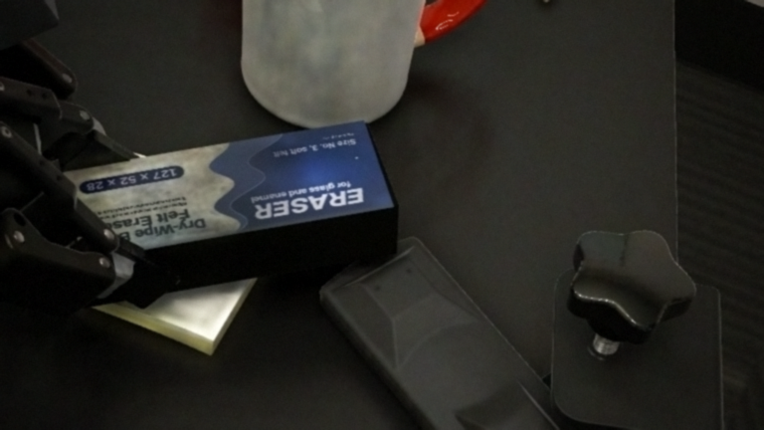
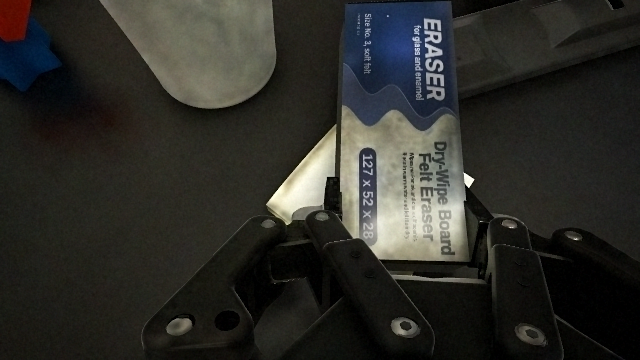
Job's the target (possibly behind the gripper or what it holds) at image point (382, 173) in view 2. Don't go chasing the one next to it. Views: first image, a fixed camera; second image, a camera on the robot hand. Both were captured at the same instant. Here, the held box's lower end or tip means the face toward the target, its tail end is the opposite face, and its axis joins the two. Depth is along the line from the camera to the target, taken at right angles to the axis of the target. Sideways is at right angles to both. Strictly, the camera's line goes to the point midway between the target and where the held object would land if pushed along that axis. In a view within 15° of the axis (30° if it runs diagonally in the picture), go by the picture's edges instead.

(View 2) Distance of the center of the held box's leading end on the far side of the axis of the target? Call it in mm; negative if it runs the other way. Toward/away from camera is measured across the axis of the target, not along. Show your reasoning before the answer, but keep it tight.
View 2: lower end at [388, 143], target at [382, 173]
View 1: lower end at [228, 234], target at [193, 247]
Let g be the gap along the axis, d the offset away from view 2's camera, and s the offset to the right in view 2
s ≈ -2.8 mm
In view 2 it looks 15.8 mm out along the axis: 0.44 g + 0.9 d + 0.02 s = 15.8
In view 1 it looks 6.1 mm out along the axis: 0.65 g - 0.1 d - 0.76 s = 6.1
Solving: g = 8.2 mm, d = 13.6 mm
=> 13.6
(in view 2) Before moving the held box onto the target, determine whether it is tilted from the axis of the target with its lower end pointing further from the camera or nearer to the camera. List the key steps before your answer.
If it were straight, the held box would be seen about 31° from end-on
It's seen about 24° from end-on
Its tail end leans 31 - 24 = 7° nearer to the camera, so its lower end points further from the camera
=> Further
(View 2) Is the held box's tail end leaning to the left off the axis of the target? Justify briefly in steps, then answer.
Lower end at [388, 143]
20 mm back along its center line: [393, 126]
If it were straight, that would be at [396, 122]
The difference has a component of 1.7 px to the left
At about 2.17 px/mm, that's 1.7 / 2.17 = 0.8 mm
Its tail end leans asin(0.8 / 20) = 2° that way, so its lower end points to the right
=> Yes
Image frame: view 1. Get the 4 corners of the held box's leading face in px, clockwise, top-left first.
[62, 214], [367, 163], [397, 254], [80, 309]
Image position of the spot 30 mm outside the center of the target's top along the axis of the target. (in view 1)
[196, 198]
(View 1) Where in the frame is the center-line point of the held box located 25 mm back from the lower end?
[225, 191]
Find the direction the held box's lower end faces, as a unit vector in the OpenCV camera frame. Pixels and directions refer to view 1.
[0.01, 0.70, 0.72]
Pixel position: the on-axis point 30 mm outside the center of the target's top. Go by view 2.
[393, 146]
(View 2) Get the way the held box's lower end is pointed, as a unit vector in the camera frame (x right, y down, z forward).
[0.07, 0.30, 0.95]
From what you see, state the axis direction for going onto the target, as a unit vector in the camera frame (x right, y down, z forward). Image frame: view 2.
[-0.01, 0.39, 0.92]
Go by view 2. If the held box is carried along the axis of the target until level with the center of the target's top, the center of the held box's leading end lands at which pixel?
[385, 150]
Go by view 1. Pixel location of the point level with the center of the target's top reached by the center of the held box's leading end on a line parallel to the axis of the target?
[227, 247]
